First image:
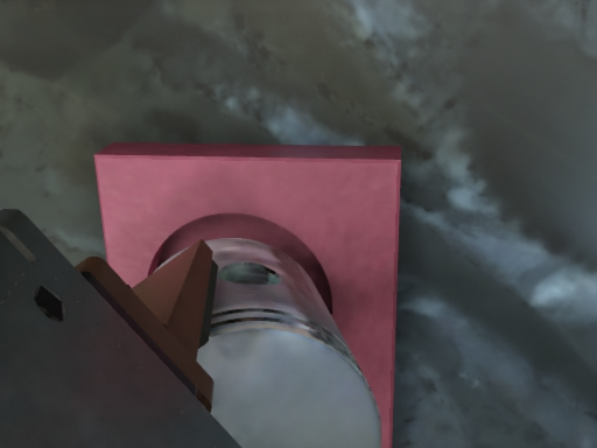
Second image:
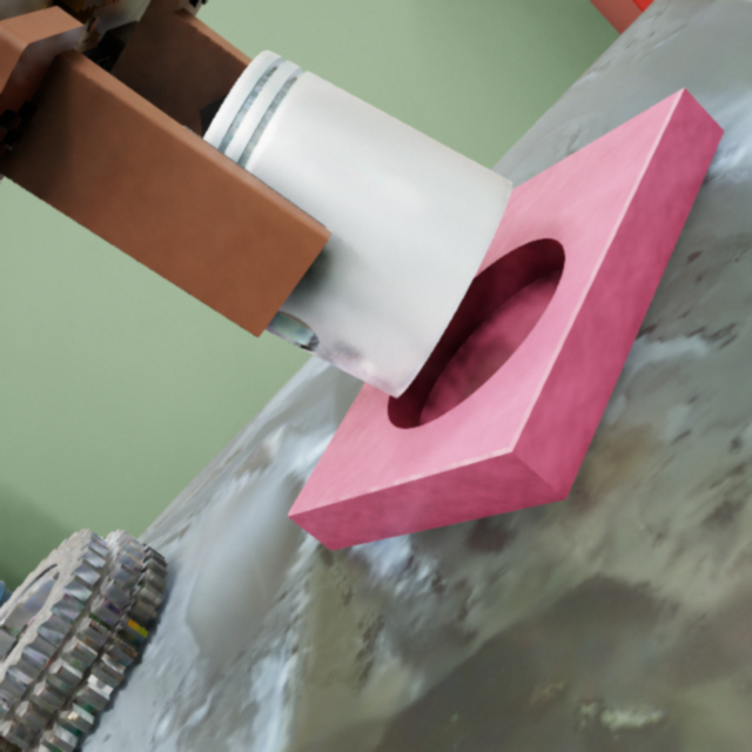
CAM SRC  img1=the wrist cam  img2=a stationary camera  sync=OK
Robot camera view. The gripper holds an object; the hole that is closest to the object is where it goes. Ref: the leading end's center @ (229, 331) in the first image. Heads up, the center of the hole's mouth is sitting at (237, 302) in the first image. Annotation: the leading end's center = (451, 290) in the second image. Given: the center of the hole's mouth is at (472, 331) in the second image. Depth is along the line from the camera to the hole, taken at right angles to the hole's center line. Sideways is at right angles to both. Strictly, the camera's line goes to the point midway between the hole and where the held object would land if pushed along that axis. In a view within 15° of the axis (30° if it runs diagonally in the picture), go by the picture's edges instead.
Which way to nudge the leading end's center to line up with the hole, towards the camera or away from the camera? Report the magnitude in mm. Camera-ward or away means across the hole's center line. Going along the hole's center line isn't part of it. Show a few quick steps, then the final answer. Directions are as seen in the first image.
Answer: The first image: leading end at (229, 331), hole at (237, 302)
The second image: leading end at (451, 290), hole at (472, 331)
Let g be the gap along the axis, d the offset away from the first image's camera, and s the offset to the right in the first image
s ≈ 1.2 mm
In the first image it looks 8.5 mm out along the axis: 0.49 g + 0.87 d - 0.01 s = 8.5
In the second image it looks 10.0 mm out along the axis: 0.94 g + 0.07 d + 0.32 s = 10.0
Solving: g = 9.9 mm, d = 4.2 mm
Final answer: Towards, 4.2 mm
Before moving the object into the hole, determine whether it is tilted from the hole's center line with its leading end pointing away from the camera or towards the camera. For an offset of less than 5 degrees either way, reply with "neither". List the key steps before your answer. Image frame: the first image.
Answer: Leading end at (229, 331)
50 mm back along its center line: (246, 422)
If it were straight, that would be at (179, 439)
The difference has a component of 35.8 px towards the camera
At about 3.63 px/mm, that's 35.8 / 3.63 = 9.9 mm
Its back end leans asin(9.9 / 50) = 11° that way, so its leading end points away from the camera
Final answer: Away
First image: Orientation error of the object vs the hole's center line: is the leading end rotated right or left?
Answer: Left
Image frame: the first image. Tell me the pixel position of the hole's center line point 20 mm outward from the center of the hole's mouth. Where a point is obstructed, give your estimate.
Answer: (222, 335)
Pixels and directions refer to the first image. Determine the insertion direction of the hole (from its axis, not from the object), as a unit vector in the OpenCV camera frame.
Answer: [0.13, -0.35, 0.93]
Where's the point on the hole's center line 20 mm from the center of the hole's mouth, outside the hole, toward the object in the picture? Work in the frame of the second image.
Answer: (410, 275)
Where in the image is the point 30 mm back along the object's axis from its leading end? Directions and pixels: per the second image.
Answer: (336, 229)
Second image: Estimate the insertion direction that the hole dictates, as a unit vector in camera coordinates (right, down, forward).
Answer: [0.72, 0.62, 0.29]
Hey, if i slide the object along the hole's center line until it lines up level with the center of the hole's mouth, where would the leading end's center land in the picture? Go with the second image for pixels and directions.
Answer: (481, 317)
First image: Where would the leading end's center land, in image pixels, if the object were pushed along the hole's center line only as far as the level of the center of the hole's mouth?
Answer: (236, 315)
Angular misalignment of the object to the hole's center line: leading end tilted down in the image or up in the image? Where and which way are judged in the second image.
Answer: Up
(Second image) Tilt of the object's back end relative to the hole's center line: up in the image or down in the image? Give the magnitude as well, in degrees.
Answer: Down, 14 degrees
